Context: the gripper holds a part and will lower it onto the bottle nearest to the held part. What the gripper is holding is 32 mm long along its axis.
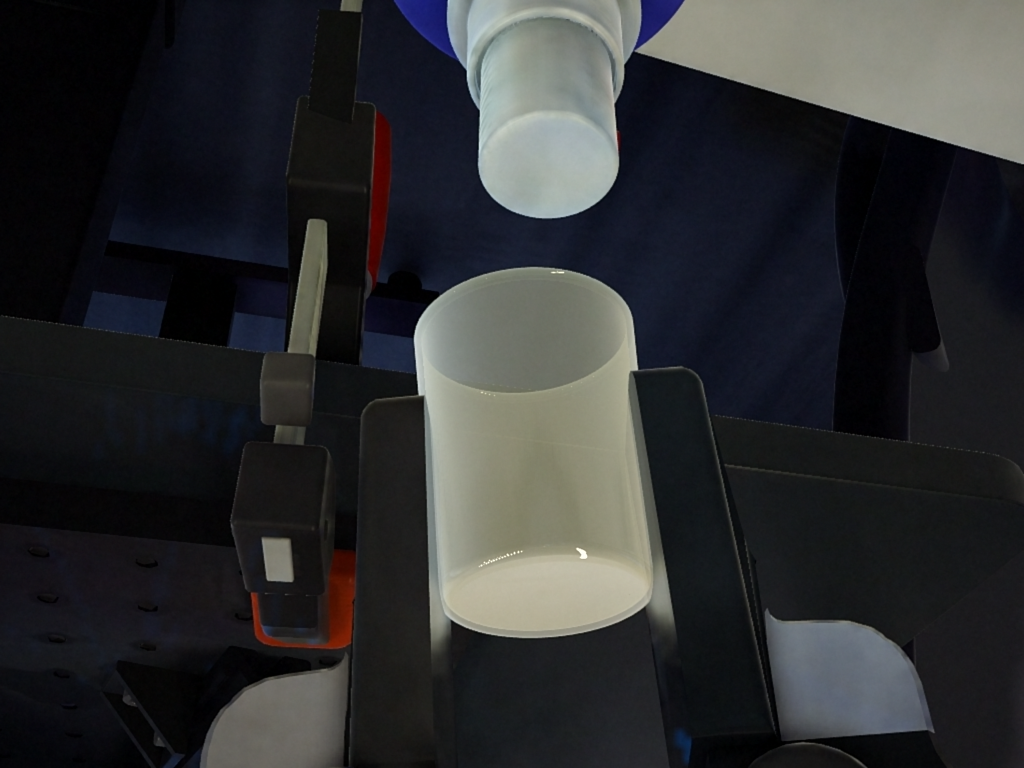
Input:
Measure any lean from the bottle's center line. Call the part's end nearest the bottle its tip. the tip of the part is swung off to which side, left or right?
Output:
left
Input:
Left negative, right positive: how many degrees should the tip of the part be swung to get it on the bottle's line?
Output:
3.3°
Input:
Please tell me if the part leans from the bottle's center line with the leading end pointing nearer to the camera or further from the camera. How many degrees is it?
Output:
nearer, 4.8°
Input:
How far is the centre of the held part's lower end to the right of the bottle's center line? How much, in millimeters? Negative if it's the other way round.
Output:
-3.5
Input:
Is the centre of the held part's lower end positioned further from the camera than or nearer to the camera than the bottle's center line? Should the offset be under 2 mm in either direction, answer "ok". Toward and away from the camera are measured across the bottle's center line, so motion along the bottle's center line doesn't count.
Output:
further
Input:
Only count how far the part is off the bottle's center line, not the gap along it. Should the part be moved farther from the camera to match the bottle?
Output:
No
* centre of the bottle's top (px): (548, 169)
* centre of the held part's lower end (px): (523, 336)
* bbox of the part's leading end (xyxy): [414, 266, 632, 395]
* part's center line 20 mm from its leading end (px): (538, 495)
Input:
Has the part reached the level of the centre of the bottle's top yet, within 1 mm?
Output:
no
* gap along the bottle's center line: 23.4 mm
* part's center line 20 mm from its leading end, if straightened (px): (526, 487)
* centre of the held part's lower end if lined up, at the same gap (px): (554, 313)
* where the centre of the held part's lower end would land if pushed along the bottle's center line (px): (521, 193)
